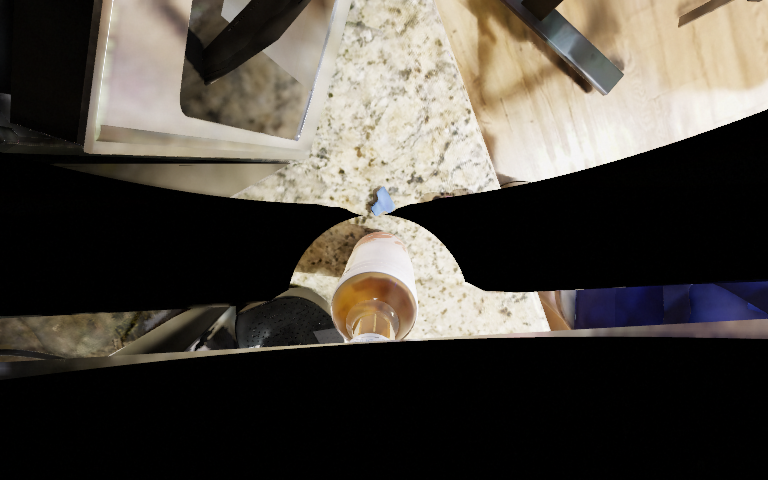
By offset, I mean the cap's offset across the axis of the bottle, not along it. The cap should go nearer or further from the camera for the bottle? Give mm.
Further, 4.5 mm.

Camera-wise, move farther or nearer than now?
Farther
